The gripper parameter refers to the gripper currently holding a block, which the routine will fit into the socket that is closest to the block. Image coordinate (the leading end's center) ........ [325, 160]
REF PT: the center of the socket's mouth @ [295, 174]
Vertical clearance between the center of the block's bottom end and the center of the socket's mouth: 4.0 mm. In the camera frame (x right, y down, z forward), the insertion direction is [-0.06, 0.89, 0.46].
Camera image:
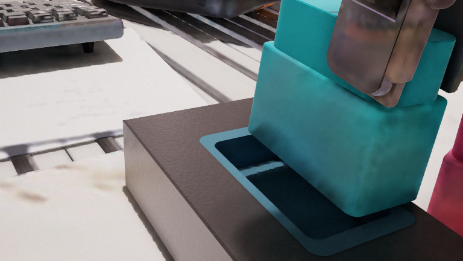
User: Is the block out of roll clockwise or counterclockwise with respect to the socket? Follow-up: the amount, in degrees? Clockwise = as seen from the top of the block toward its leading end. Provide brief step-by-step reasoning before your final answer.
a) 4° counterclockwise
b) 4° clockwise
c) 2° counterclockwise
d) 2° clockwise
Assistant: Across its leading end, its midline runs from [276, 123] to [388, 208]
Matched to the socket, that would run from [277, 123] to [386, 209]
So it's rolled about 2° counterclockwise
Answer: c
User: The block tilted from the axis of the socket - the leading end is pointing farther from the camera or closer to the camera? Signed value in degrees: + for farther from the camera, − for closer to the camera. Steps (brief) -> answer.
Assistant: Leading end at [325, 160]
30 mm back along its center line: [343, 87]
If it were straight, that would be at [337, 86]
The difference has a component of 0.7 px farther from the camera
At about 1.04 px/mm, that's 0.7 / 1.04 = 0.7 mm
Its top leans asin(0.7 / 30) = 1° that way, so its leading end points closer to the camera
Answer: -1
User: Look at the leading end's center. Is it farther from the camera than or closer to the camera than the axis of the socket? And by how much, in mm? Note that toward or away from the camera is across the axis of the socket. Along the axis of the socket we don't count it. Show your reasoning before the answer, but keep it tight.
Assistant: Leading end at [325, 160], socket at [295, 174]
Gap along the axis ≈ 4.0 mm
Pushed straight in, it lands at [323, 170]
Its miss has a component of 8.8 px farther from the camera
Scale that way ≈ 1.37 px/mm
Offset = 8.8 / 1.37 = 6.4 mm
Answer: 6.4 mm farther
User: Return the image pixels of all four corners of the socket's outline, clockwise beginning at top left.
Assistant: [210, 143], [283, 127], [398, 212], [312, 242]
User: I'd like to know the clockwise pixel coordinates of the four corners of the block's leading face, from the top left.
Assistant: [243, 128], [306, 118], [421, 198], [352, 220]
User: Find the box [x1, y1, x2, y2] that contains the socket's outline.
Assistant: [210, 127, 398, 242]
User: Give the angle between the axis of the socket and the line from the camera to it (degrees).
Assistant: 59
